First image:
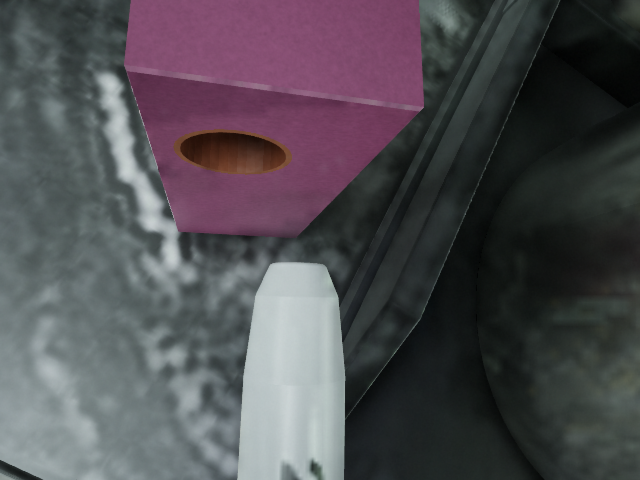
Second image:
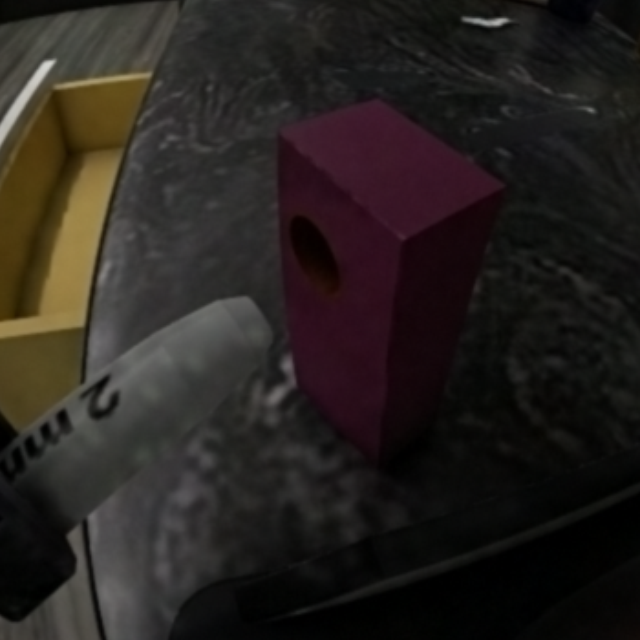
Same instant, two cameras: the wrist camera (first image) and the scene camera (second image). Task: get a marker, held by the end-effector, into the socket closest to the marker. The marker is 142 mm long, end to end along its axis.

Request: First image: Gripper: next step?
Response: Swing the marker's back end 5° toward the viewer, pivoting on its leading end. Shift the marker 13.3 mm to the left and 4.7 mm away from the viewer. Then slide it straight in.
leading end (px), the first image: (297, 263)
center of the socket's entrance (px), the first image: (234, 154)
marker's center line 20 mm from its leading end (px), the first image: (295, 370)
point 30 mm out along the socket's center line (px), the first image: (227, 299)
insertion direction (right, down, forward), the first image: [0.00, -0.98, 0.20]
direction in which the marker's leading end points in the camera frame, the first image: [0.01, -0.99, 0.12]
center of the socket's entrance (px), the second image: (313, 255)
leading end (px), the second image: (259, 317)
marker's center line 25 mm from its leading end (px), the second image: (164, 388)
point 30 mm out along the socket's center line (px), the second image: (210, 313)
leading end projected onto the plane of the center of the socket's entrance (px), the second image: (344, 267)
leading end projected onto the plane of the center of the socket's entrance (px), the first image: (299, 149)
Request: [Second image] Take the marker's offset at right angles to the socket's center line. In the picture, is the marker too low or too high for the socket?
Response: It's too low in the picture.
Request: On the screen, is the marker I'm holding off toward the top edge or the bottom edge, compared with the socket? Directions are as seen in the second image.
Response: bottom
